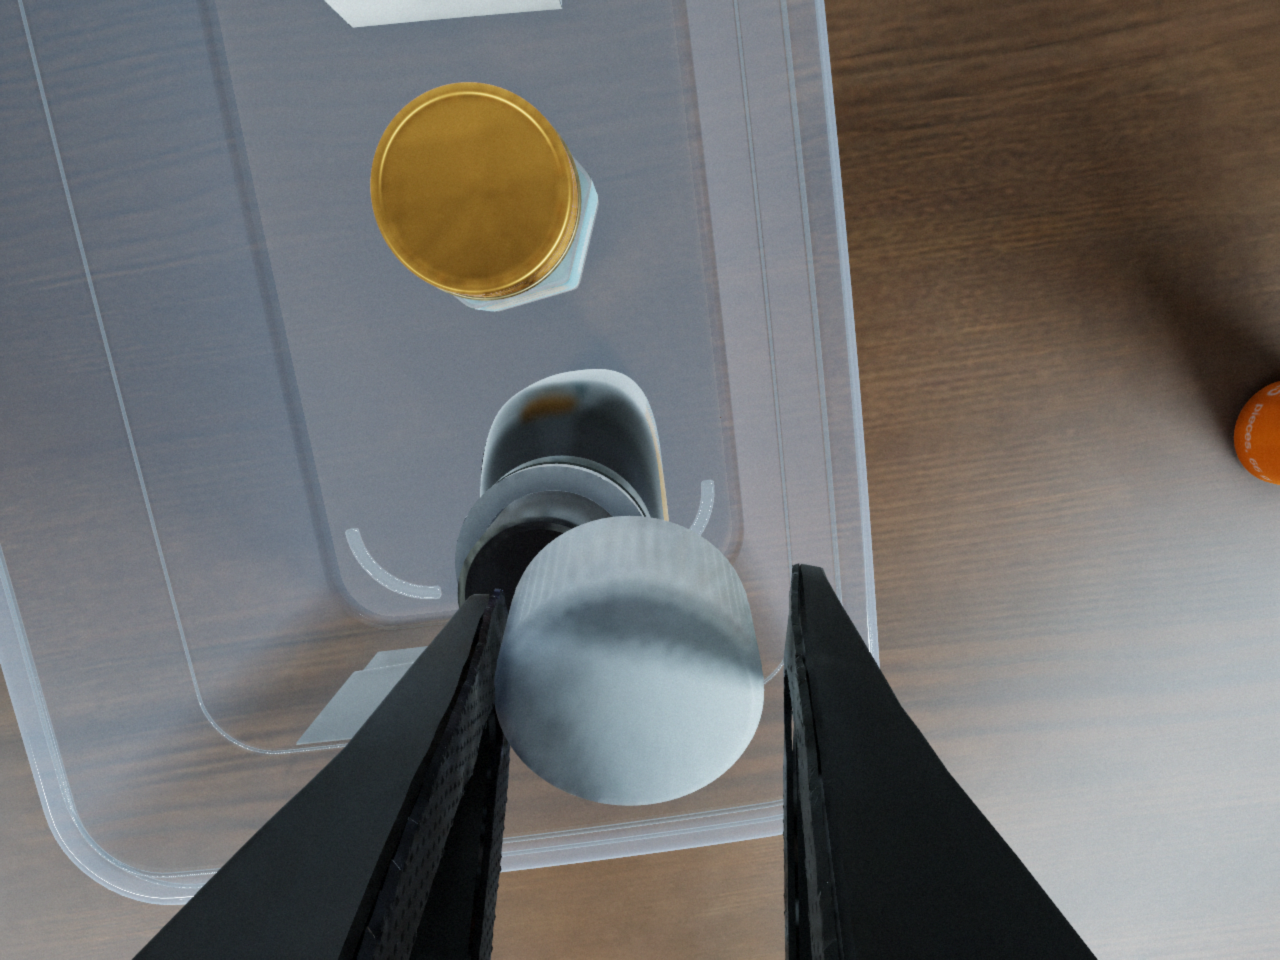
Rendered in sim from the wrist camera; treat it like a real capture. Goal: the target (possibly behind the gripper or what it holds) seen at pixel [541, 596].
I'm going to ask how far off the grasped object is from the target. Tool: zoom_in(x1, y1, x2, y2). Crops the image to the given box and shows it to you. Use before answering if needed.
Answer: zoom_in(330, 320, 970, 960)
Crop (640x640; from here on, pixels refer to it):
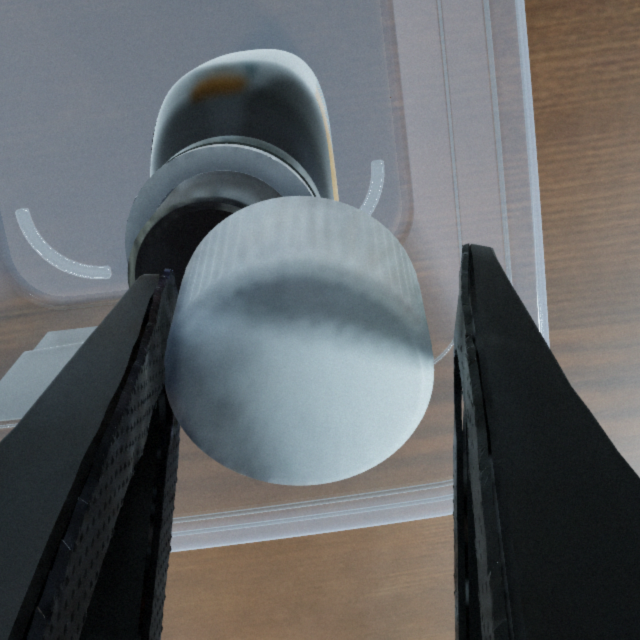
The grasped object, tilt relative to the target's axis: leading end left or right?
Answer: left
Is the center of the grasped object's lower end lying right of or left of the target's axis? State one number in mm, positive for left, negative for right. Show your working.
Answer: Leading end at (300, 303), target at (211, 276)
Gap along the axis ≈ 4.0 mm
Pushed straight on, it lands at (301, 293)
Its miss has a component of 90.9 px right
Scale that way ≈ 7.68 px/mm
Offset = 90.9 / 7.68 = 11.8 mm
So: -11.8
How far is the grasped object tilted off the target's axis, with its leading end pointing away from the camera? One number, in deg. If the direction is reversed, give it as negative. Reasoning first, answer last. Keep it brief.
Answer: If it were straight, the grasped object would be seen about 20° from end-on
It's seen about 32° from end-on
Its tail end leans 32 - 20 = 12° away from the camera, so its leading end points toward the camera
So: -12
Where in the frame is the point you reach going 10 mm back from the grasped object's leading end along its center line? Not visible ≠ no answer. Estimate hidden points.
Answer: (299, 350)
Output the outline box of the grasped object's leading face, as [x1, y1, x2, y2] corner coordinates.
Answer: [181, 195, 419, 400]
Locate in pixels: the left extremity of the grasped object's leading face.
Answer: (182, 278)
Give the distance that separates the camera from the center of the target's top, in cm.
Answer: 11.0 cm
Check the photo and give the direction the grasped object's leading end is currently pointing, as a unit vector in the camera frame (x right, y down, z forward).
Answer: [0.00, -0.38, 0.93]
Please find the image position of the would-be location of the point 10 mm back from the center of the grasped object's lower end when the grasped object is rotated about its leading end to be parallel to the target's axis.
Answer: (297, 333)
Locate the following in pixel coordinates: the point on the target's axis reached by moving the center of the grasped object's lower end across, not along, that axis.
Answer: (207, 286)
